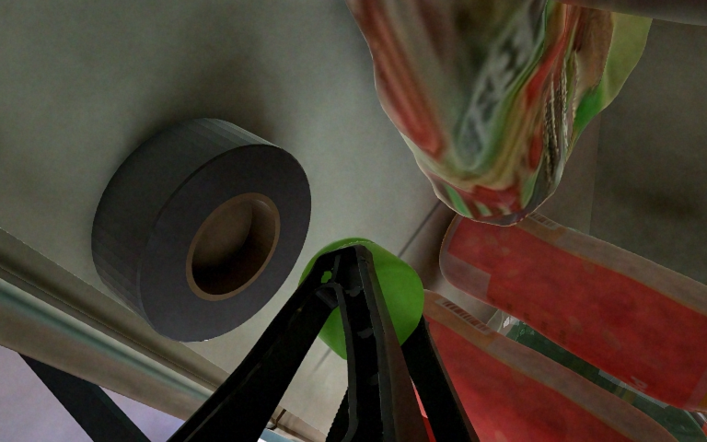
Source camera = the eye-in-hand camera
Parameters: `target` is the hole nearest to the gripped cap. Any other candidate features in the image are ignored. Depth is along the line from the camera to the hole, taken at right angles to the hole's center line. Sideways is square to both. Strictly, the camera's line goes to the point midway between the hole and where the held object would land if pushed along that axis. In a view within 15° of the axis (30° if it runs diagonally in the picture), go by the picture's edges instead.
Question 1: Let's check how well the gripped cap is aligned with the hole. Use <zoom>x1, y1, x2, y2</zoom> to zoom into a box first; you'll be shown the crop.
<zoom>130, 40, 490, 400</zoom>
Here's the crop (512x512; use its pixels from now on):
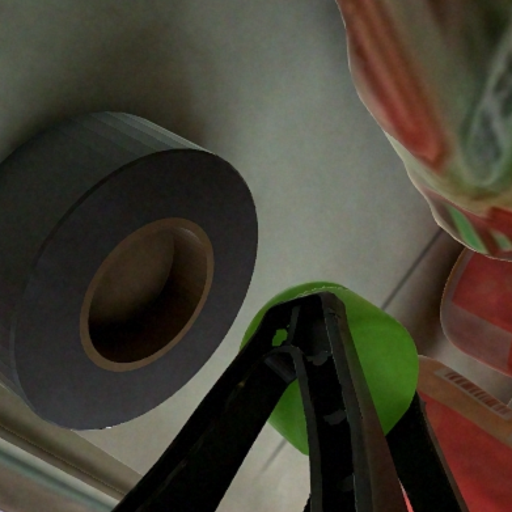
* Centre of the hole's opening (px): (151, 296)
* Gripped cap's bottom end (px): (303, 350)
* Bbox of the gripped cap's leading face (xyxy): [235, 278, 365, 418]
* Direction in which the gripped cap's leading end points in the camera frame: [-0.53, -0.31, 0.79]
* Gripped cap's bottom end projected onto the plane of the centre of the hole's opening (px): (180, 272)

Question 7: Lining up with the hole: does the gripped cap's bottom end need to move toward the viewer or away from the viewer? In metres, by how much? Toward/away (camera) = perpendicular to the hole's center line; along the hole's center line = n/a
Toward, 0.0037 m

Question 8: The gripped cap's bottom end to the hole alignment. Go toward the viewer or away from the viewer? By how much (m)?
Toward, 0.0037 m

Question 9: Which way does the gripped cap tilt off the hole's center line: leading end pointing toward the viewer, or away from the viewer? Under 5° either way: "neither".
Away

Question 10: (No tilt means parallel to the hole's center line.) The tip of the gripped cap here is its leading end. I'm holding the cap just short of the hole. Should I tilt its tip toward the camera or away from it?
Toward the camera.
